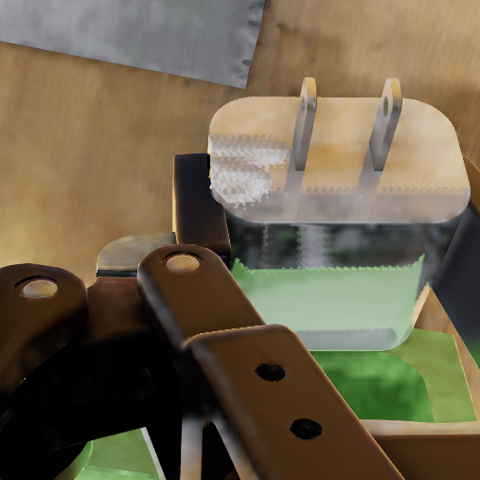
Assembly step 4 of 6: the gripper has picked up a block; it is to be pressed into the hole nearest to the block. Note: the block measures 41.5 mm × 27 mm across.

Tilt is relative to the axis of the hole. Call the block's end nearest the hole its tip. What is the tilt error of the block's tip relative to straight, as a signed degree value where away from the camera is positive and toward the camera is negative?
+19°

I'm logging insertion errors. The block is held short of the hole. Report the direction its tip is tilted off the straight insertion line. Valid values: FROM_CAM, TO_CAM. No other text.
FROM_CAM

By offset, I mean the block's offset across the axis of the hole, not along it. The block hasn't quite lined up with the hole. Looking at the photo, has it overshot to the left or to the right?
It has overshot to the left.

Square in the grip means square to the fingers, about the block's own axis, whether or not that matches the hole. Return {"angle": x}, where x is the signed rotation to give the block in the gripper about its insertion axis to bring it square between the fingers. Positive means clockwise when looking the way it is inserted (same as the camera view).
{"angle": -2}

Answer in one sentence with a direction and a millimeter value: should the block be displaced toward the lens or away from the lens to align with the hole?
It should be displaced 3 mm toward the lens.

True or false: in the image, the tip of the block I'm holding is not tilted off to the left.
True

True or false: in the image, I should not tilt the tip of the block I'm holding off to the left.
False

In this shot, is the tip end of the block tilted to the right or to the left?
It's tilted to the right.

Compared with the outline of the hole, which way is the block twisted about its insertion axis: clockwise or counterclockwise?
It's twisted counterclockwise.

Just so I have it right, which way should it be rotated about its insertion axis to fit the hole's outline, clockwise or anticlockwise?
Clockwise

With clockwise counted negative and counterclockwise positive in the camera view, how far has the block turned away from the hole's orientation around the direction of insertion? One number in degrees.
+5°
